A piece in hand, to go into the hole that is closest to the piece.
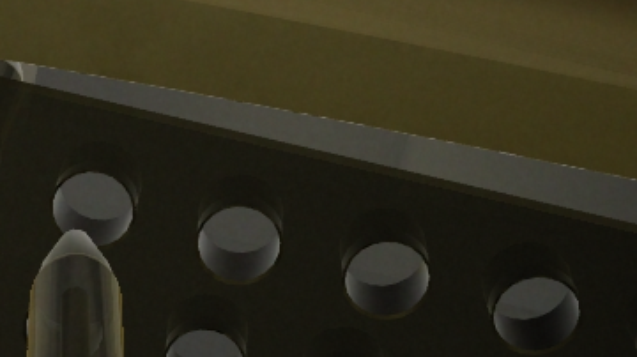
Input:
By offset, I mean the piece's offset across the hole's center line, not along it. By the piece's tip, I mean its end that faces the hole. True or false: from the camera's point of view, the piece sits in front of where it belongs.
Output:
True

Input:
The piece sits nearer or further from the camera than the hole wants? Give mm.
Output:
Nearer, 4 mm.

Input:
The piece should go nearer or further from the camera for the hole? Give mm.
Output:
Further, 4 mm.

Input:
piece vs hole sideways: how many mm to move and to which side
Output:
1 mm, right

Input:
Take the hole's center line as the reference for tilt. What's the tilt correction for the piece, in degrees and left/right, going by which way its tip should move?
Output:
6° right
